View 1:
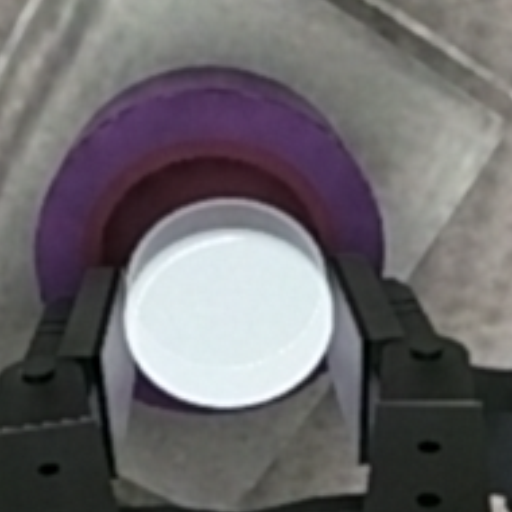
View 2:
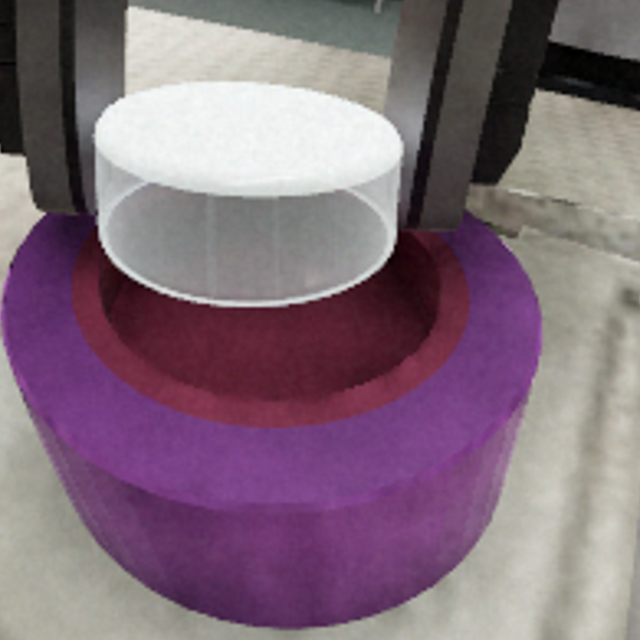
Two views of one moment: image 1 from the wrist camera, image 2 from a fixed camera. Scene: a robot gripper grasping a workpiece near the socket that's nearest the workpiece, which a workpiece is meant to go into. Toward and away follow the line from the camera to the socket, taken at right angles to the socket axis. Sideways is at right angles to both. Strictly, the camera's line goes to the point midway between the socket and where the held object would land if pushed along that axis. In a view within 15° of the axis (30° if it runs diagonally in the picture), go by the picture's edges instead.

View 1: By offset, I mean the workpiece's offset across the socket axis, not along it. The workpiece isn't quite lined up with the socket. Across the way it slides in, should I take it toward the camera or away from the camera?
toward
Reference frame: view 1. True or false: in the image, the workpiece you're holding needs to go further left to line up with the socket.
True
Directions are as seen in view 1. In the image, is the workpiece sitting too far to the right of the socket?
Yes
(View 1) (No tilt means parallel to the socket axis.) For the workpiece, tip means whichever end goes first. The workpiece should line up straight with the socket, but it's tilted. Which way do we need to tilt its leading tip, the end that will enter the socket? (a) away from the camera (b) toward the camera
a
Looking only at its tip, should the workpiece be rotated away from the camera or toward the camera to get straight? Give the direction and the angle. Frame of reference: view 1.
Away from the camera, 6°
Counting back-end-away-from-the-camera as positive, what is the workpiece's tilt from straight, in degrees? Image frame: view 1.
6 degrees
